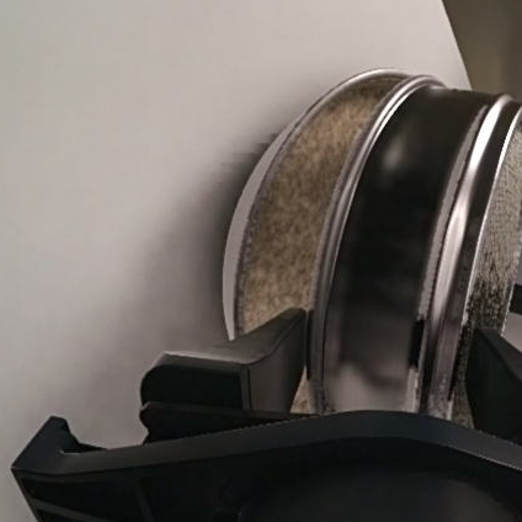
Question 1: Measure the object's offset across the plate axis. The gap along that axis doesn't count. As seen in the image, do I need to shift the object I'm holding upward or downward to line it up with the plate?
upward
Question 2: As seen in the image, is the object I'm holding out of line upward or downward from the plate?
downward
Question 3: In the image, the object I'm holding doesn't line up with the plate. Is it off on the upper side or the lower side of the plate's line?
lower
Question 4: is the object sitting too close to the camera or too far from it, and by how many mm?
too close to the camera, 10.9 mm
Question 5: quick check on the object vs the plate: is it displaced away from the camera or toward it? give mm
toward the camera, 10.9 mm
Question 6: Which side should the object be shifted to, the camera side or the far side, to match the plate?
The far side, 10.9 mm.
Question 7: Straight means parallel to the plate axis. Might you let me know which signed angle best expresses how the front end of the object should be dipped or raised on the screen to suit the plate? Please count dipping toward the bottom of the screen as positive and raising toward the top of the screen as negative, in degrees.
-5°
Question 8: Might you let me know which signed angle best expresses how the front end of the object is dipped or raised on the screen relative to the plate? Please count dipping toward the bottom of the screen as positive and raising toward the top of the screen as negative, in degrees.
+5°
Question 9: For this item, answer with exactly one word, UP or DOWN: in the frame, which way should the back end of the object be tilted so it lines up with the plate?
DOWN
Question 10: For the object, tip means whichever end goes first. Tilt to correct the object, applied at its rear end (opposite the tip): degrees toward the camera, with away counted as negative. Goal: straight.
9°
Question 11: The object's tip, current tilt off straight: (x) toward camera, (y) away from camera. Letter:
x
